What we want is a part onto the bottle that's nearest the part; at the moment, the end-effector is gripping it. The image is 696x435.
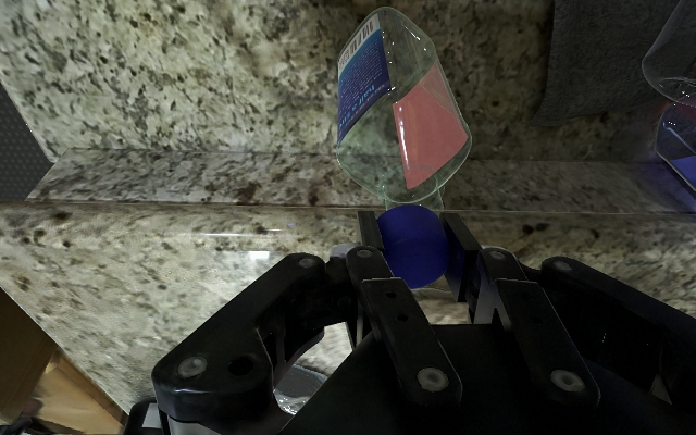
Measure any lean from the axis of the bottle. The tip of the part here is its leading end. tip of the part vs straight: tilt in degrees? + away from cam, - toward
+10°
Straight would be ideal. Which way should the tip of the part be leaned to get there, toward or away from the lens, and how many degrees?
Toward the lens, 10°
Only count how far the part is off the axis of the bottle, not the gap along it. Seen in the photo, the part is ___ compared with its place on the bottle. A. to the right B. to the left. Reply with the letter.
B
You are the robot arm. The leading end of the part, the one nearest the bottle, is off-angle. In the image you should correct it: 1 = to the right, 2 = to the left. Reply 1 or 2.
1
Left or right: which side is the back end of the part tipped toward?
Right
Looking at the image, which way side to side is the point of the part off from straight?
Left
